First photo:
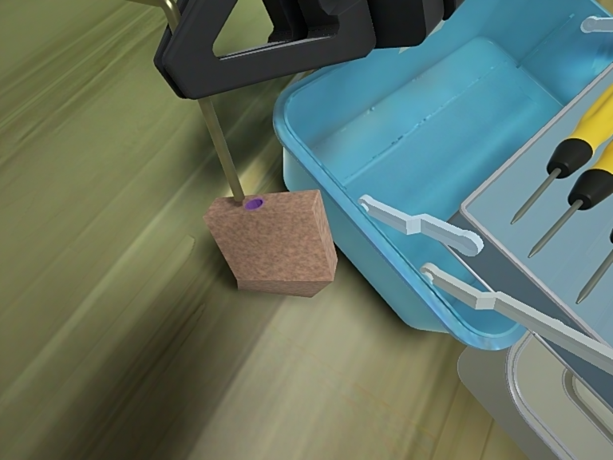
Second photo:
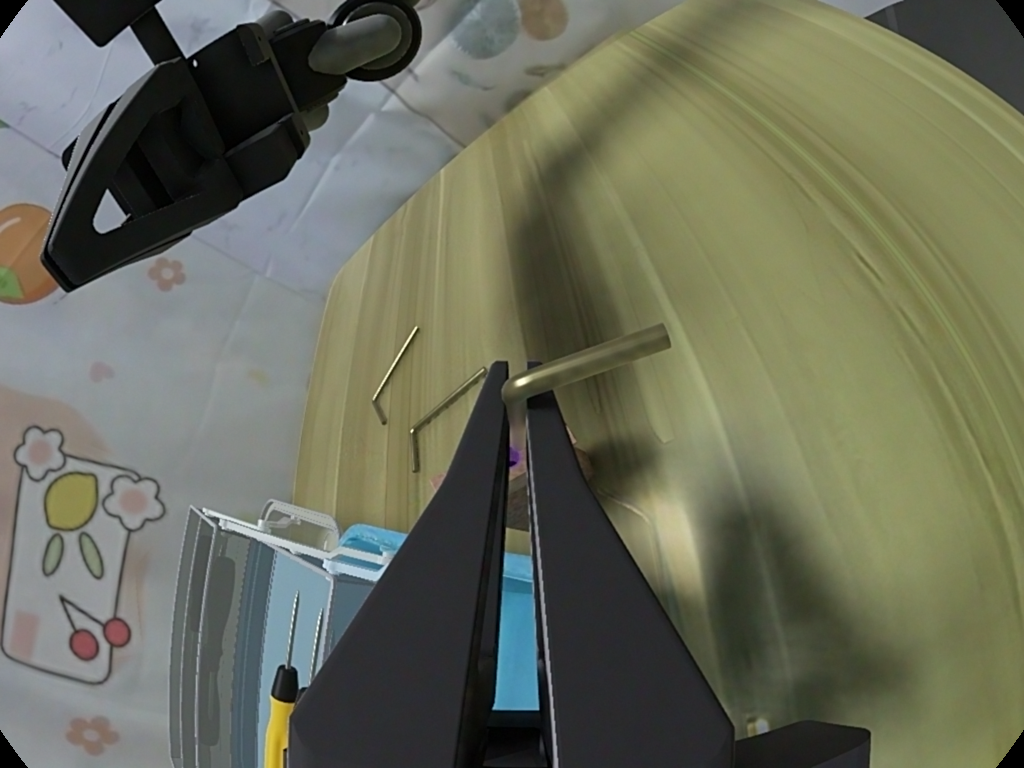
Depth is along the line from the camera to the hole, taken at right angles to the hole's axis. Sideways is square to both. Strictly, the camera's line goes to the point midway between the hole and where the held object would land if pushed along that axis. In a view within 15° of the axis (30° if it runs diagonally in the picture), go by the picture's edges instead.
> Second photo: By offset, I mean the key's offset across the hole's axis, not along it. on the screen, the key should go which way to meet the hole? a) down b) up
a
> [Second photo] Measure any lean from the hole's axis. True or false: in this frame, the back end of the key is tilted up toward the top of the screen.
False
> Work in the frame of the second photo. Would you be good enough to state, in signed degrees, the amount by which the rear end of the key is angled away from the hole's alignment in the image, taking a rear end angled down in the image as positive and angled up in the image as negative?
+4°
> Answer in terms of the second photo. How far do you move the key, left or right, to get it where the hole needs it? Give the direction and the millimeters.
4 mm left
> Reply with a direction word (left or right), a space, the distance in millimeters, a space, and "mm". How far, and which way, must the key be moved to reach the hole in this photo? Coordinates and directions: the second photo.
left 4 mm
